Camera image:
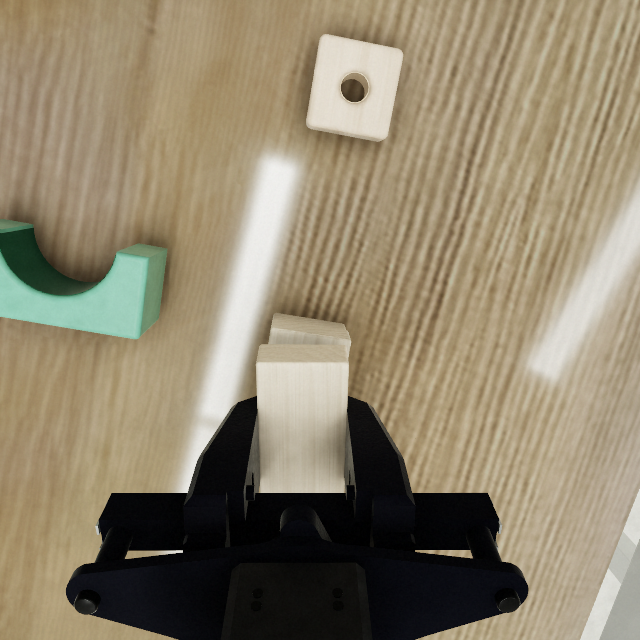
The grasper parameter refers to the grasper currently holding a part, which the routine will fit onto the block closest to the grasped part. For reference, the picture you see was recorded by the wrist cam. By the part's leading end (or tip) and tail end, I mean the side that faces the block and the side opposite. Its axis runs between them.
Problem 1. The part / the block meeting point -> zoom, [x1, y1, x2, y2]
[110, 220, 460, 570]
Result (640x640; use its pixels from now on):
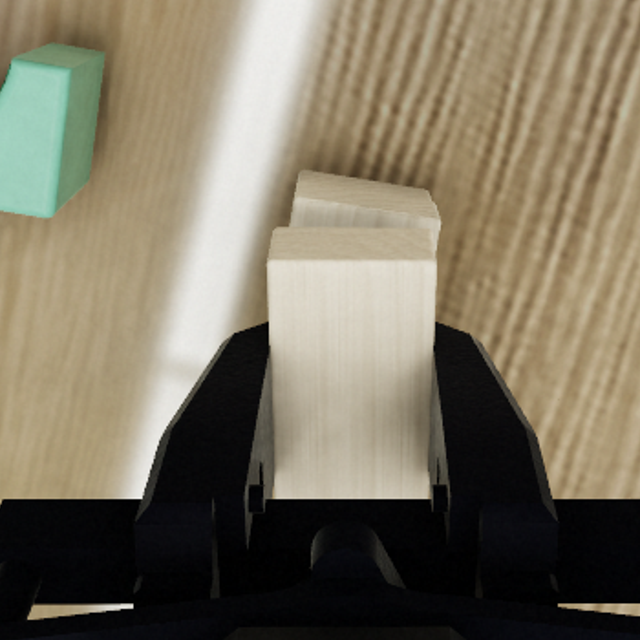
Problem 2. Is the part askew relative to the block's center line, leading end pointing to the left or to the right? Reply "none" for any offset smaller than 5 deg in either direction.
none
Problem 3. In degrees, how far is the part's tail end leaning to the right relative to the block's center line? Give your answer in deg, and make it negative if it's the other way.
-1
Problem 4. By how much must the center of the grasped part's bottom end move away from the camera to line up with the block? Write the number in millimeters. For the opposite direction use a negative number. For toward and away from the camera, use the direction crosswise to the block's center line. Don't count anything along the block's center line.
-0.2
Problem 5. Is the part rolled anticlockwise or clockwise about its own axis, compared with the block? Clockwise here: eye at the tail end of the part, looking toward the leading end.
Anticlockwise
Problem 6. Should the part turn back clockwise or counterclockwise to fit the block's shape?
clockwise
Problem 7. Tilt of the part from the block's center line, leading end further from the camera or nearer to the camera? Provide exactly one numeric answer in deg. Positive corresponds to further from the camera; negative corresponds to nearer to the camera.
-9
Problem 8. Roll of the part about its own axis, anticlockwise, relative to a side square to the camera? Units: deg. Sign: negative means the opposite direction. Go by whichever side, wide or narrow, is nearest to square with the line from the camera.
1
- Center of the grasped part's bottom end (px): (352, 367)
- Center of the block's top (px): (343, 352)
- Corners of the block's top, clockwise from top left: (292, 194), (444, 218), (391, 498), (248, 479)
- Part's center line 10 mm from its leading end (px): (352, 398)
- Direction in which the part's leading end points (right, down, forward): [-0.01, -0.39, 0.92]
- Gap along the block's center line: 6.3 mm
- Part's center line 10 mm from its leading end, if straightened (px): (353, 390)
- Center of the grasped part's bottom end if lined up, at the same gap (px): (343, 366)
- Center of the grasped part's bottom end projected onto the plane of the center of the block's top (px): (352, 353)
